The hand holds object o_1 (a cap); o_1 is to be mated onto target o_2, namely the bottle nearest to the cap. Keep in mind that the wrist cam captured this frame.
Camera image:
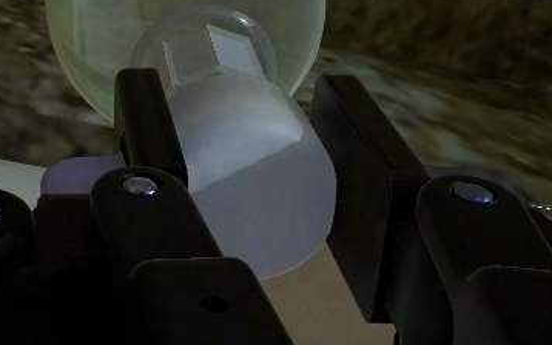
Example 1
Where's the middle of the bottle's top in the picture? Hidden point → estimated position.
(216, 120)

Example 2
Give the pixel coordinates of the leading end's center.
(227, 152)

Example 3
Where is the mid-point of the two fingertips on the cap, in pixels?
(229, 124)

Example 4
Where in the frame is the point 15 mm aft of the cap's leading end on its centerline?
(244, 193)

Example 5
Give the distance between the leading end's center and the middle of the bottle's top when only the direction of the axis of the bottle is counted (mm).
13 mm

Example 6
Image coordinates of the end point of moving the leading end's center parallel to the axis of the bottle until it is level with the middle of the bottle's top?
(215, 112)

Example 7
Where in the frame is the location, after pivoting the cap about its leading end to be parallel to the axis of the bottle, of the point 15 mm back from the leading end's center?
(244, 207)

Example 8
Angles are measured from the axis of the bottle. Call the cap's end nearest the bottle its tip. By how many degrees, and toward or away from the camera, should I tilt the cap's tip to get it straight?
9 degrees, toward the camera.

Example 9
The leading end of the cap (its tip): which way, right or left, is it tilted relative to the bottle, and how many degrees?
Left, 2°

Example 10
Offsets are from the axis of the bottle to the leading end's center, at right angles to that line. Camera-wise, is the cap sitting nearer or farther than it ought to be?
nearer

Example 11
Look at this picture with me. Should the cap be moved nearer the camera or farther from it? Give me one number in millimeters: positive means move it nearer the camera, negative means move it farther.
-2 mm
